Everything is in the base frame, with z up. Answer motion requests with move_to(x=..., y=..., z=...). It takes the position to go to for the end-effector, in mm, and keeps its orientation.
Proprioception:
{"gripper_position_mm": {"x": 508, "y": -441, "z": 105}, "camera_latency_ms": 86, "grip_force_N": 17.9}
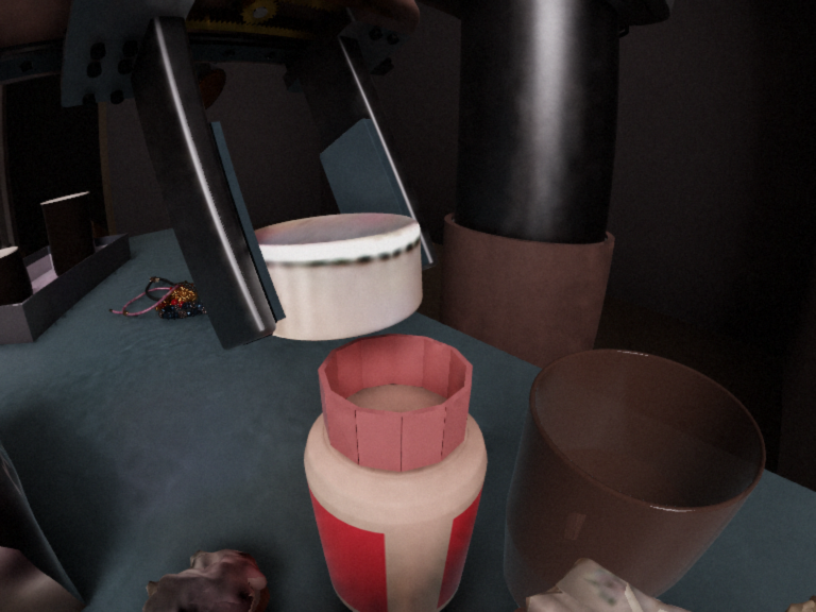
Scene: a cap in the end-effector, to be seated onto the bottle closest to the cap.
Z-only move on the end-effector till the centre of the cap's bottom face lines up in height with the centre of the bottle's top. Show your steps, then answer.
Now at {"x": 508, "y": -441, "z": 105}
Move by {"x": 0, "y": 0, "z": -11}
x: 508 + 0 = 508
y: -441 + 0 = -441
z: 105 - 11 = 94
Answer: move_to(x=508, y=-441, z=94)

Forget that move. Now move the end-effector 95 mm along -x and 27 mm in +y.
move_to(x=413, y=-414, z=105)

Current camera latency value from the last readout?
86 ms
